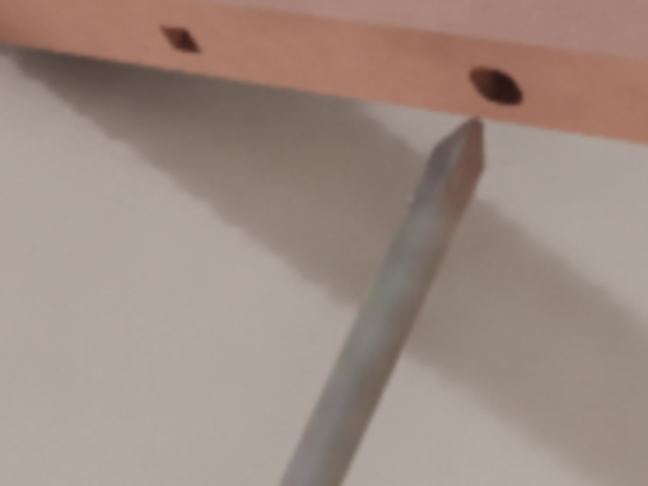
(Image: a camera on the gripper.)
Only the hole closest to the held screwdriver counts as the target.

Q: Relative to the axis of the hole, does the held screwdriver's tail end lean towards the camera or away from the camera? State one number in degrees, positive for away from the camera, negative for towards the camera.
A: -15
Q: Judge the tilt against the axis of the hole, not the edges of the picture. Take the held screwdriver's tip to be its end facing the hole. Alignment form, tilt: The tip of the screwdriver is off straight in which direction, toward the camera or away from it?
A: The tip is off straight by 15° away from the camera.
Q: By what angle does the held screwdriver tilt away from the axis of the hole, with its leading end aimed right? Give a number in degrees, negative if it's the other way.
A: -3
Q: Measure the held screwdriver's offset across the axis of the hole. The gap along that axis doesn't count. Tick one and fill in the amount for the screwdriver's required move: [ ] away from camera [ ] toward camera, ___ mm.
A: Away from camera, 2.0 mm
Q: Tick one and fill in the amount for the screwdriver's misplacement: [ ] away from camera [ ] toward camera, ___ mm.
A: Toward camera, 2.0 mm
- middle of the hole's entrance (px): (495, 86)
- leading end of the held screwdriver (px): (476, 121)
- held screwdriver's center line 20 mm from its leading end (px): (410, 264)
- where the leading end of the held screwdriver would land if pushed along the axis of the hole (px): (499, 77)
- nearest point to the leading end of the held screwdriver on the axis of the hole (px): (472, 130)
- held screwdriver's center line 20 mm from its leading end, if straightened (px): (390, 283)
